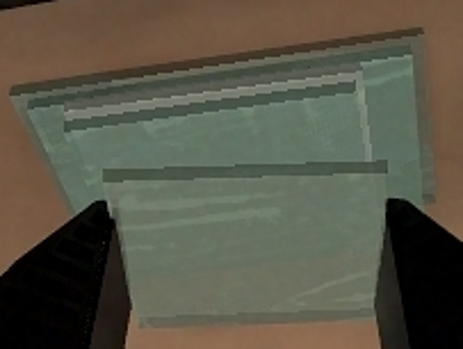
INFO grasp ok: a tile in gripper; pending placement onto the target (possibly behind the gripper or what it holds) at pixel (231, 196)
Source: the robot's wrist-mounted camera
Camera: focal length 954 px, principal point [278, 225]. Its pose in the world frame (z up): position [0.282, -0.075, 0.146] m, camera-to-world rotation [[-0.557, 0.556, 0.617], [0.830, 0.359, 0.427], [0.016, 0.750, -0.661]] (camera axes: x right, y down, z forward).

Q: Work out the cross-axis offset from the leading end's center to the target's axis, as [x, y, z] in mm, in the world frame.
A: [-2.1, -6.0, 0.0]
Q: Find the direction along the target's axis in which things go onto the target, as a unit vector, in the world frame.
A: [0.00, 0.00, -1.00]
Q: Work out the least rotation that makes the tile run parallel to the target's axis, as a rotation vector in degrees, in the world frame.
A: [0, 0, 0]
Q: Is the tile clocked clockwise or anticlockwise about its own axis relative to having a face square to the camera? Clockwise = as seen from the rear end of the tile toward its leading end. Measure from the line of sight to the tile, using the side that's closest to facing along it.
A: anticlockwise
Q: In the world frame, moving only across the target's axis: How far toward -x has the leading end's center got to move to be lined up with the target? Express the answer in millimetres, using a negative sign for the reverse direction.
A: 2
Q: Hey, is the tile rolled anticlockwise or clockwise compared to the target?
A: clockwise
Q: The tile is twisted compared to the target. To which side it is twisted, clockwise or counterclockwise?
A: Clockwise
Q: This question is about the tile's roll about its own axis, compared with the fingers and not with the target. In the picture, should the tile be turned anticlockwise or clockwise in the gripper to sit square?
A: clockwise
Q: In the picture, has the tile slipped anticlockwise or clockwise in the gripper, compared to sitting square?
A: anticlockwise
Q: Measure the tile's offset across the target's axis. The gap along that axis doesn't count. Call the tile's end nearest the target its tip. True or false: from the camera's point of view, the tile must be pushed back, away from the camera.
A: False
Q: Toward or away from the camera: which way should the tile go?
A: Toward the camera
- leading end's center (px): [251, 245]
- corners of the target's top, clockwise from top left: [60, 131], [358, 91], [379, 252], [129, 281]
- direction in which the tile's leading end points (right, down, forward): [-0.01, -0.75, 0.66]
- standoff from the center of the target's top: 8 mm
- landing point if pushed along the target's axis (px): [251, 214]
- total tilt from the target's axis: 0°
